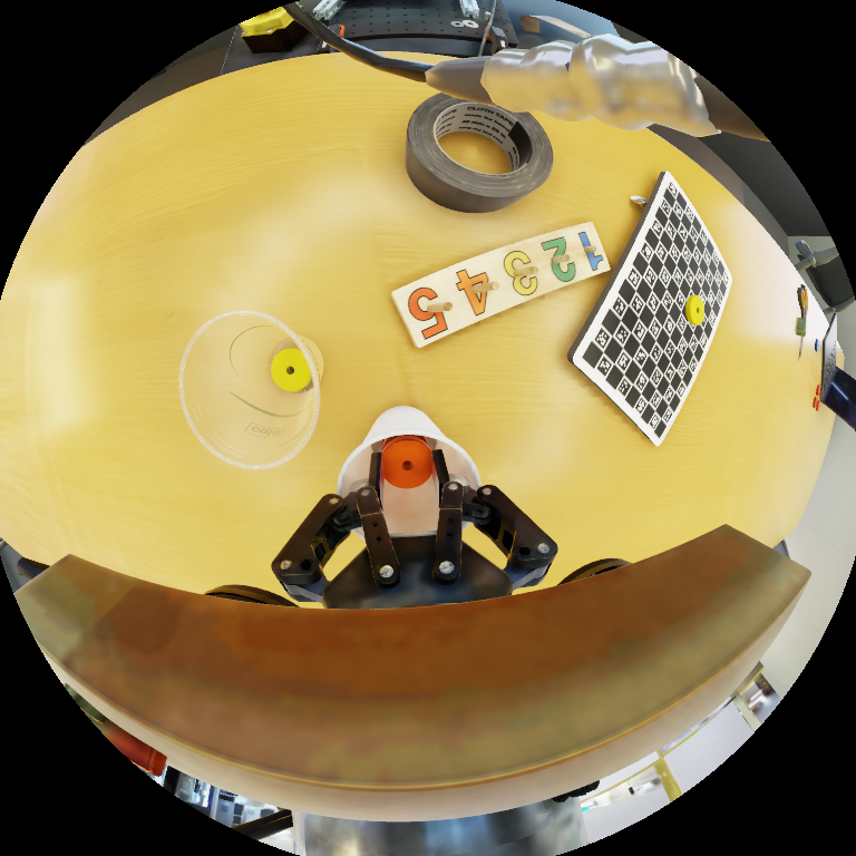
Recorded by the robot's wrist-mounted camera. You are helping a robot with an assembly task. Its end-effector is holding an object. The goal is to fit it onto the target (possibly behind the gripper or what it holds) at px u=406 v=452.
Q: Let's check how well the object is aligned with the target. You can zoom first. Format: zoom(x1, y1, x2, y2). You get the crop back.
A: zoom(350, 400, 470, 520)
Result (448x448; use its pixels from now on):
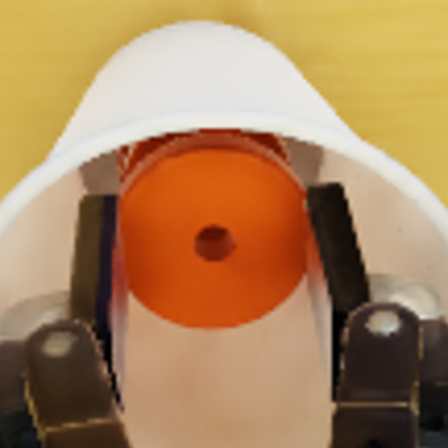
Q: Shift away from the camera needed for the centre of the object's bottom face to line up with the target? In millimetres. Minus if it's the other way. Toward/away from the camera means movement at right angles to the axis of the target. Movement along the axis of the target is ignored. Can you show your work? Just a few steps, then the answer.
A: Leading end at [211, 223], target at [209, 193]
Gap along the axis ≈ 31.0 mm
Pushed straight on, it lands at [204, 164]
Its miss has a component of 29.3 px closer to the camera
Scale that way ≈ 4.24 px/mm
Offset = 29.3 / 4.24 = 6.9 mm
Final answer: 6.9
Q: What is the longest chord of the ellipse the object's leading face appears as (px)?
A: 197
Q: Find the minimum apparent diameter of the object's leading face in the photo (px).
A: 178
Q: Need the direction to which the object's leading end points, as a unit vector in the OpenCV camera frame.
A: [-0.13, -0.31, 0.94]
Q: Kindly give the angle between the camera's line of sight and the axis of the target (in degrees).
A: 23
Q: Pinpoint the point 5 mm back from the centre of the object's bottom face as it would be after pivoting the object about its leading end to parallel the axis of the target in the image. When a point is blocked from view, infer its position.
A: [212, 235]
